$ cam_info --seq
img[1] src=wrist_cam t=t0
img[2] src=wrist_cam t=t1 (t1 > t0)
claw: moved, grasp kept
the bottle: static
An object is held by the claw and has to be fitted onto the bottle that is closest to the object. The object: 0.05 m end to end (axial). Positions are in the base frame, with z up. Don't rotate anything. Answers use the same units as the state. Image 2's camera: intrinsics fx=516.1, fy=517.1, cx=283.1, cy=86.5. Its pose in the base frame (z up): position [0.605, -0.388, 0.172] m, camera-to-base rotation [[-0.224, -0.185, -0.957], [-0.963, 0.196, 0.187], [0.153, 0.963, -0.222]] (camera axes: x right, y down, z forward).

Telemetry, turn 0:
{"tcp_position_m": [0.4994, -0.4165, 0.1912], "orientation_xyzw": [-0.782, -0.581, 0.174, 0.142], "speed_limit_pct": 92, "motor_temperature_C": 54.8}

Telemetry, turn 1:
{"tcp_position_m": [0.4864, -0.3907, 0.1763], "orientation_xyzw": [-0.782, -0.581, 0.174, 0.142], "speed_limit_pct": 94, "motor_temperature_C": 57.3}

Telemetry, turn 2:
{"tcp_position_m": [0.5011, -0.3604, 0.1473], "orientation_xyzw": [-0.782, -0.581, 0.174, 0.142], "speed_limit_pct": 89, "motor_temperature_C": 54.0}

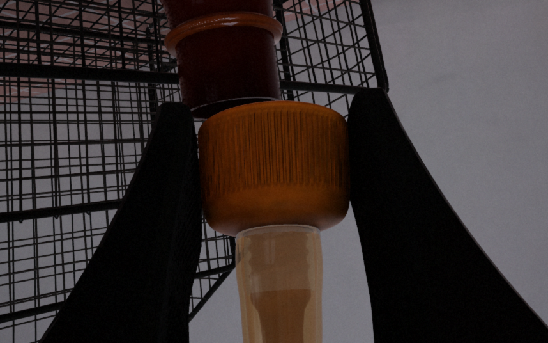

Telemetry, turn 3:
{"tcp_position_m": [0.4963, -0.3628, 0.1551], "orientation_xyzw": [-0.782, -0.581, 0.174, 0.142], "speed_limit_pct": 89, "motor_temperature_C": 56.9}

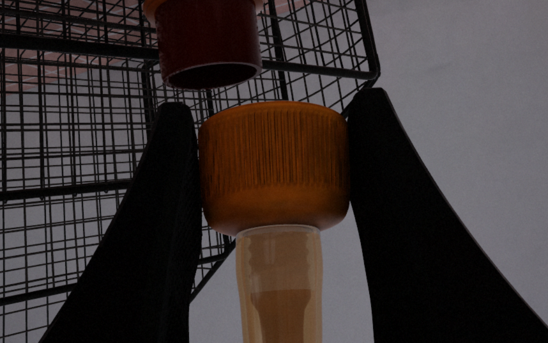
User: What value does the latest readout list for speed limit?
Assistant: 89%
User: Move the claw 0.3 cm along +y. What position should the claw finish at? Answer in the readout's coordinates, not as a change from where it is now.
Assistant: [0.4963, -0.3598, 0.1551]
